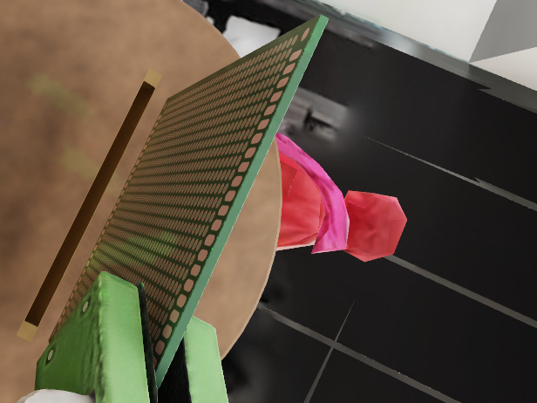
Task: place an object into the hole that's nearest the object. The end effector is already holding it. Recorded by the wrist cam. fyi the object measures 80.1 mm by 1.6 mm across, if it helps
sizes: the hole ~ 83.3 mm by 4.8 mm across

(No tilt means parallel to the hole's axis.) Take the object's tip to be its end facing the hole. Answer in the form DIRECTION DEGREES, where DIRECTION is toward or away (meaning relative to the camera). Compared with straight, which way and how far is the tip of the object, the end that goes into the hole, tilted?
away 18

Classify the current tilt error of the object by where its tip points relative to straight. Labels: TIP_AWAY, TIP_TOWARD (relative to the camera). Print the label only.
TIP_AWAY

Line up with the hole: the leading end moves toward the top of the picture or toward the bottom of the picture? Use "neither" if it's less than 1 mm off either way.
up

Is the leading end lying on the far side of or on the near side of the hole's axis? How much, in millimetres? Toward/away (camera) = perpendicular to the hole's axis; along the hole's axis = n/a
2.0 mm to the far side

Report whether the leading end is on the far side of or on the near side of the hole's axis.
far side

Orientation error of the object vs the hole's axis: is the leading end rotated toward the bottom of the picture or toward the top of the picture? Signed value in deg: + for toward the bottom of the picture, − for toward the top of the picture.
0

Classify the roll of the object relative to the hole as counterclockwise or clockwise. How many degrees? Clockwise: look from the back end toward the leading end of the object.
1° counterclockwise

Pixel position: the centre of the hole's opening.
(92, 199)

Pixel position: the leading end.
(111, 217)

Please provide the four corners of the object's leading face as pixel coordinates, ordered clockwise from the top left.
(167, 98), (171, 100), (52, 343), (48, 340)

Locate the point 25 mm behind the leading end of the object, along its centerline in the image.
(124, 220)

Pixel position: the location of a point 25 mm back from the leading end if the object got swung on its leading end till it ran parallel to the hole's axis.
(150, 227)
